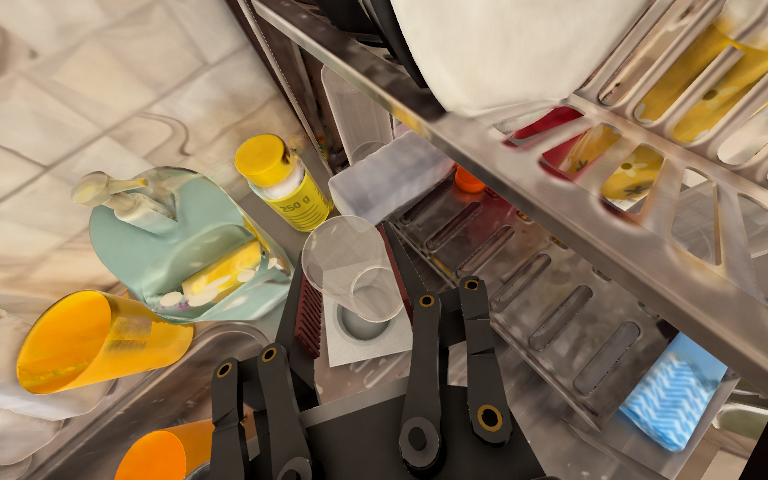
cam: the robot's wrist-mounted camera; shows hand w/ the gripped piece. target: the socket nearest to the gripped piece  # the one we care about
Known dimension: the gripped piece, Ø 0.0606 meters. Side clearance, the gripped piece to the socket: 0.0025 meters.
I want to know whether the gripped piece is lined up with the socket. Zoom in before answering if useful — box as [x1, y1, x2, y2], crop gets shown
[290, 210, 430, 350]
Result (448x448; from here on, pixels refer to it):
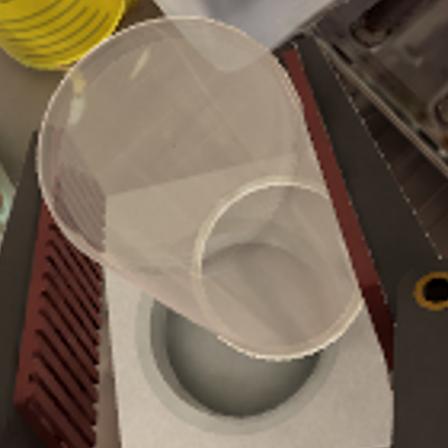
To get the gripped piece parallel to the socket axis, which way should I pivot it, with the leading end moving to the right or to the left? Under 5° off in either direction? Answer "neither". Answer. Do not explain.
neither
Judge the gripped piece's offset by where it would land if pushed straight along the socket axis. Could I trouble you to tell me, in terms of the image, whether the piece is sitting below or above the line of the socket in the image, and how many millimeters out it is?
Above, 14.8 mm
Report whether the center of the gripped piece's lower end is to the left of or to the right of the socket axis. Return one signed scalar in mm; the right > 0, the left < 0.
+20.6
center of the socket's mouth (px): x=237, y=321
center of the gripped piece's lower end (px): x=280, y=263
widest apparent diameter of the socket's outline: 188 px
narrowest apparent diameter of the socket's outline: 175 px
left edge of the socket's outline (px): x=149, y=322
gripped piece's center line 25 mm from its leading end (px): x=266, y=248
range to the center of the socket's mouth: 29.6 cm
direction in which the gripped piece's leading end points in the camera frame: [0.14, 0.38, 0.91]
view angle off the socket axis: 13°
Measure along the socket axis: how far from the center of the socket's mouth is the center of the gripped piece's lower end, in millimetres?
Can't tell exactly when looking along the axis: probably 15 to 46 mm. A look from the side would help.
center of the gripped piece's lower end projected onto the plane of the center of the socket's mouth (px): x=293, y=278
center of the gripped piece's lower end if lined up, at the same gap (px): x=218, y=310
